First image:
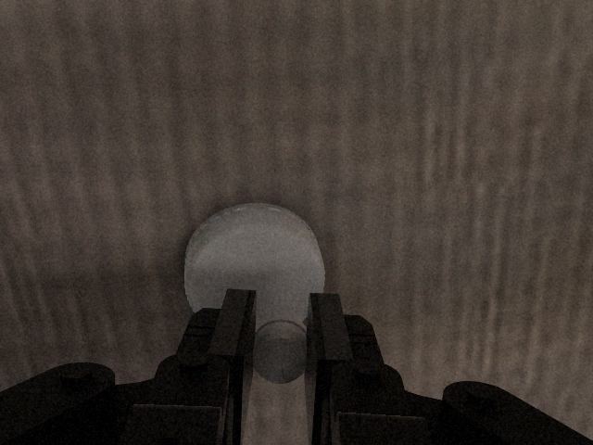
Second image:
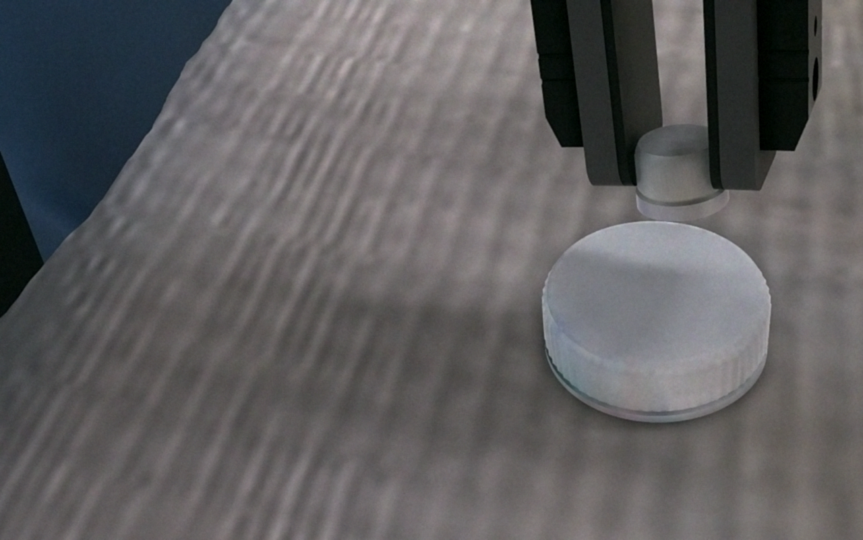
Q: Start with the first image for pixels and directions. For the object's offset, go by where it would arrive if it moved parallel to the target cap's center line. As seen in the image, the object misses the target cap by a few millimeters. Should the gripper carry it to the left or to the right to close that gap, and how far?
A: To the left, 4 mm

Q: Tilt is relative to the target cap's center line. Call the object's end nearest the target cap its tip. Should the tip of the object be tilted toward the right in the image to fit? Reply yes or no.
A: no

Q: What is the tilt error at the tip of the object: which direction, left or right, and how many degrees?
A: Right, 6.9°

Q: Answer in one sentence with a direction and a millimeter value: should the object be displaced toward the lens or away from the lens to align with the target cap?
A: It should be displaced 3 mm toward the lens.

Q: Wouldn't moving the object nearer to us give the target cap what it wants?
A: Yes

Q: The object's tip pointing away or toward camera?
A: away

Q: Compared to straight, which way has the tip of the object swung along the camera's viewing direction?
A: Away from the camera

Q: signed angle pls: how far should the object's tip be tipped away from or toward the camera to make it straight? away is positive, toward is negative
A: -12.0°
